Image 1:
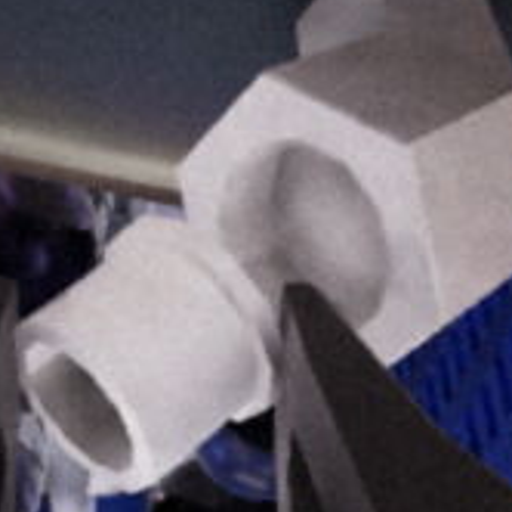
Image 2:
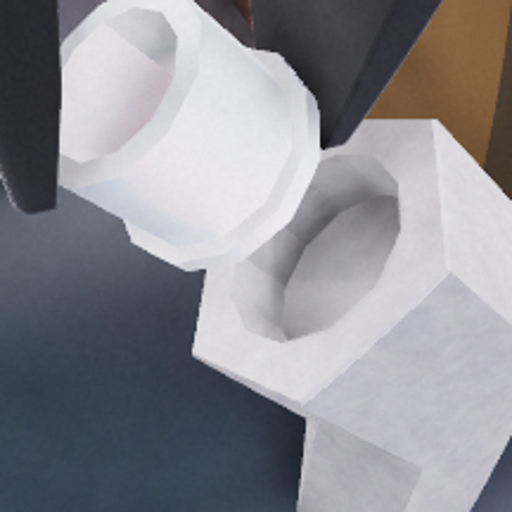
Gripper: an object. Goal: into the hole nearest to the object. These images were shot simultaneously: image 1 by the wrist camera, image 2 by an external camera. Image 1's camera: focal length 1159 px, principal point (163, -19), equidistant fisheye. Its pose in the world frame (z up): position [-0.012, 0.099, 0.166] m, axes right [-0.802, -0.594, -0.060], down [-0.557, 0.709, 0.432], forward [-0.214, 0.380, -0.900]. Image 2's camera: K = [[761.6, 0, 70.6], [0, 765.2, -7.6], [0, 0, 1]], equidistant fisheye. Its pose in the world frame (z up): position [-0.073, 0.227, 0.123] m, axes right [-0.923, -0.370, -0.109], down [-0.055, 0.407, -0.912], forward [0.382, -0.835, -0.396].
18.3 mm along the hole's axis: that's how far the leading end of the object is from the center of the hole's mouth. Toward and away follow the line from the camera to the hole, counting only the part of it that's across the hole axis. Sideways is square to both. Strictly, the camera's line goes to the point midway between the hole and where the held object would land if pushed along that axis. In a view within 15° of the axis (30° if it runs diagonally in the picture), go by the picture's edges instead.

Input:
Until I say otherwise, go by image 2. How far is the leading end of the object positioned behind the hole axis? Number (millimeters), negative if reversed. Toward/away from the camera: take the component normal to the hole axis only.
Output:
-1.7
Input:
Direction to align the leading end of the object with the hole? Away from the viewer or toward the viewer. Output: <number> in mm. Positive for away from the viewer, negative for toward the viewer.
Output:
1.7
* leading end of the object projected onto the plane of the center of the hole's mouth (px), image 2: (324, 242)
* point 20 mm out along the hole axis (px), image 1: (181, 302)
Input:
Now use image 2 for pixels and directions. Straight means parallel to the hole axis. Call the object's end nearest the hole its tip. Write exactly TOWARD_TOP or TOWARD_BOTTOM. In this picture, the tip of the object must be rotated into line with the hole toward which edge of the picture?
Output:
TOWARD_BOTTOM
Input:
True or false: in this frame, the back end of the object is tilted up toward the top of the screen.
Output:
False
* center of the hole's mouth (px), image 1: (299, 242)
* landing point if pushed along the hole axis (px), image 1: (306, 258)
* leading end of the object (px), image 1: (200, 314)
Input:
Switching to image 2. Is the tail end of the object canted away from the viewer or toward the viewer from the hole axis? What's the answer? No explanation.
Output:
toward
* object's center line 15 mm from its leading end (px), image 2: (125, 93)
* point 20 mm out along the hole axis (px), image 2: (195, 154)
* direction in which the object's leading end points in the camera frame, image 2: [0.69, 0.53, 0.50]
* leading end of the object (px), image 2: (220, 159)
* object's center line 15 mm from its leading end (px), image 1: (94, 396)
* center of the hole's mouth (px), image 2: (311, 244)
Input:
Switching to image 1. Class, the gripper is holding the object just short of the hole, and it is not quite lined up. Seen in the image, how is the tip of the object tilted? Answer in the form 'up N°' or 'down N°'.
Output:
up 10.0°
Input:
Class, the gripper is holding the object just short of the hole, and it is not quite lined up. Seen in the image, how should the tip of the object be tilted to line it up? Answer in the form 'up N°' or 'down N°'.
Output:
down 10.0°
